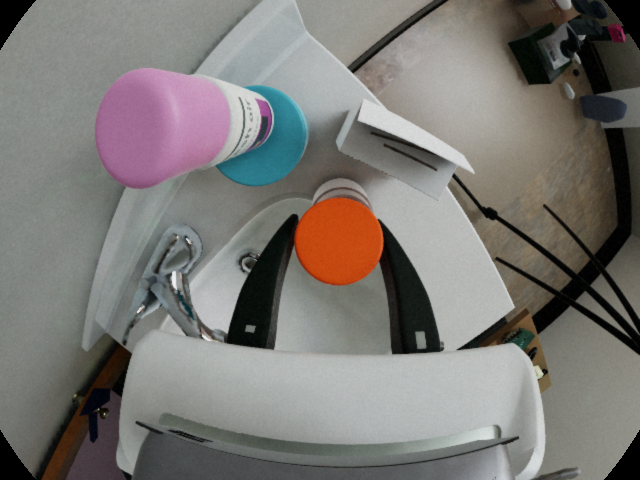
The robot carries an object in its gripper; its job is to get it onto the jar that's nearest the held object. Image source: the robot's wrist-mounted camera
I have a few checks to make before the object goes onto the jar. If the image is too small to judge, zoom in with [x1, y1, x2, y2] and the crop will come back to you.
[260, 160, 410, 310]
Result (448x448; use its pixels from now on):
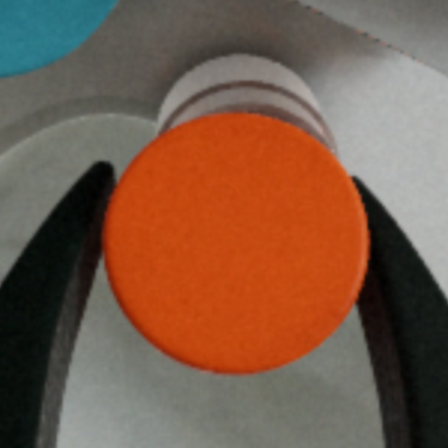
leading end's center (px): [233, 253]
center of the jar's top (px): [247, 194]
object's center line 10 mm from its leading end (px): [235, 244]
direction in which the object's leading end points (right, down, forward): [0.04, 0.21, 0.98]
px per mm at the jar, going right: 3.8
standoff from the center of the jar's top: 34.6 mm
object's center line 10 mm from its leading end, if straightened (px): [235, 275]
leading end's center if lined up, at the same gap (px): [254, 253]
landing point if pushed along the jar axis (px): [229, 194]

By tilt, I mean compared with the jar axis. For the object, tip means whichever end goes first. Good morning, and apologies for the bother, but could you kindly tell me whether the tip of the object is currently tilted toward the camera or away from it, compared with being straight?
Away

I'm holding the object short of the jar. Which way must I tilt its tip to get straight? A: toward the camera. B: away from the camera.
A

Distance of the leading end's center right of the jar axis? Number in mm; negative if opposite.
-4.7

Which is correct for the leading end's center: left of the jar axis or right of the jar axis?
left

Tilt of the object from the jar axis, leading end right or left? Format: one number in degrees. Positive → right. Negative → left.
-3.6

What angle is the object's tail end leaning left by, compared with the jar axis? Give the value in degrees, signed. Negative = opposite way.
-3.6
